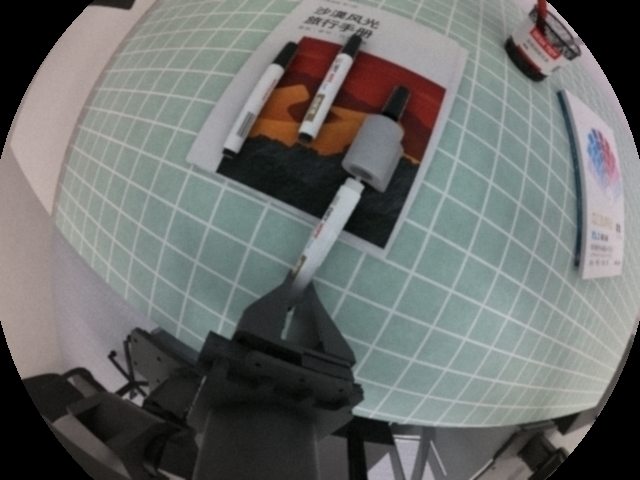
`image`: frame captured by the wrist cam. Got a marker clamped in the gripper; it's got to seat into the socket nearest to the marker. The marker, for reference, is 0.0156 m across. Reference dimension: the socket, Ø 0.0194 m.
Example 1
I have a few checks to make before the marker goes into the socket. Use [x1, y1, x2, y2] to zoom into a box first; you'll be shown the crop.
[300, 150, 410, 260]
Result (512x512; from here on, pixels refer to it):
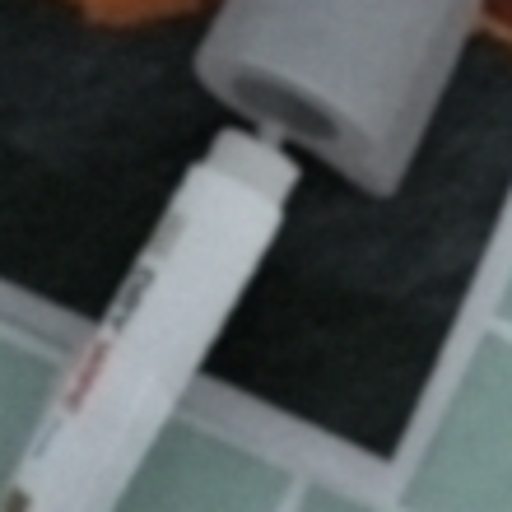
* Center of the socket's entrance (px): (284, 108)
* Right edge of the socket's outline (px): (339, 137)
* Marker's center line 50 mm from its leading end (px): (119, 395)
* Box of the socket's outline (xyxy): [229, 76, 340, 140]
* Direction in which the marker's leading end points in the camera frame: [0.50, -0.86, -0.09]
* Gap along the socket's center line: 2.0 mm
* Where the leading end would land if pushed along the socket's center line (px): (284, 109)
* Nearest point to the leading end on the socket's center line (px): (278, 119)

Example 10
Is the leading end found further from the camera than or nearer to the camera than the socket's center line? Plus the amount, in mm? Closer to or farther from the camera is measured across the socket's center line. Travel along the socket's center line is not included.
Can't tell exactly from this view: probably between 1.0 mm nearer and 10.0 mm further. A closer look or another angle would help.

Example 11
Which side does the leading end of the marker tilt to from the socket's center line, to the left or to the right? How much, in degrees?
Right, 3°
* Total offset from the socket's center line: 0.5 mm
